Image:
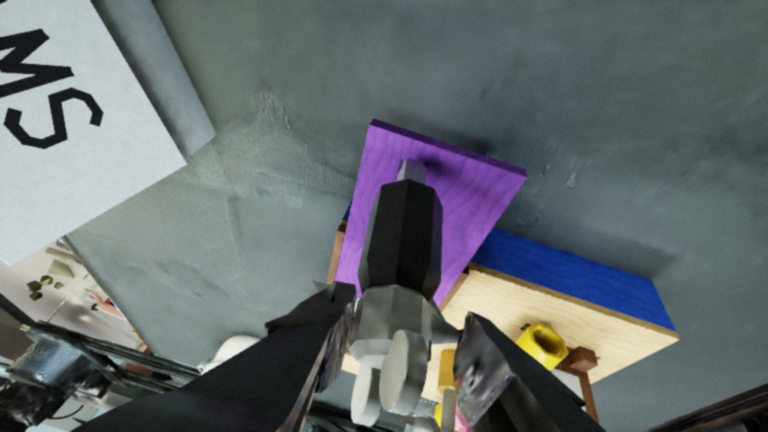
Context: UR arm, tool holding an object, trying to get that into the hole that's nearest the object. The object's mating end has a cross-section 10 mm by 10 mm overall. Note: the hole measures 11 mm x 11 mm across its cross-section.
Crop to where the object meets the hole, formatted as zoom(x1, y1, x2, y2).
zoom(330, 110, 470, 250)
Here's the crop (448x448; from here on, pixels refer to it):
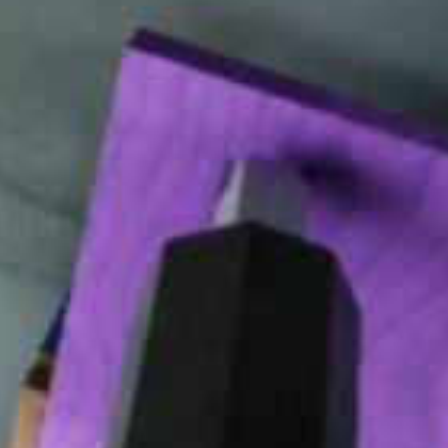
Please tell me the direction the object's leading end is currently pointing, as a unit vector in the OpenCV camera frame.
[0.14, -0.75, 0.65]
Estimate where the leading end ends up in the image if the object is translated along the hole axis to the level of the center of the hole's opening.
[268, 164]
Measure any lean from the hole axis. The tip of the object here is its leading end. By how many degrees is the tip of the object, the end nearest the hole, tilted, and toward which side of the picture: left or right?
6° to the left
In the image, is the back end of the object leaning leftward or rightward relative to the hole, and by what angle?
Rightward, 6°
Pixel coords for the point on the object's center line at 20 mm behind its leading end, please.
[251, 279]
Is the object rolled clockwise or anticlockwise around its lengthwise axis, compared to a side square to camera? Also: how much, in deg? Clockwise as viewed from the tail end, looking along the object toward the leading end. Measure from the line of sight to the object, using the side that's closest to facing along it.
19 degrees clockwise
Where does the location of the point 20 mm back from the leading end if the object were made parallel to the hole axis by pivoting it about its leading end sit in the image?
[239, 263]
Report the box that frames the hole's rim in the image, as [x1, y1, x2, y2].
[210, 160, 308, 247]
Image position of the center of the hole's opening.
[258, 205]
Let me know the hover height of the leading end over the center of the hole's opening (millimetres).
4
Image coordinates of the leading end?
[264, 178]
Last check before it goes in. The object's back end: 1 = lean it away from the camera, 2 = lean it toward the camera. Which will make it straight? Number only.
2
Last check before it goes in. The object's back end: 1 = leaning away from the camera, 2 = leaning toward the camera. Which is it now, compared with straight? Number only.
1
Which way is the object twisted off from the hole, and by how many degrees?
Clockwise, 8°
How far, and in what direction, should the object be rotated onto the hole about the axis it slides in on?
8 degrees counterclockwise
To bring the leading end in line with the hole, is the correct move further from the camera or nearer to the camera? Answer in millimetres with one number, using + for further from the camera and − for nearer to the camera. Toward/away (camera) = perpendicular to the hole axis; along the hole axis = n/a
7
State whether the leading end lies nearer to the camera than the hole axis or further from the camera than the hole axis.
nearer
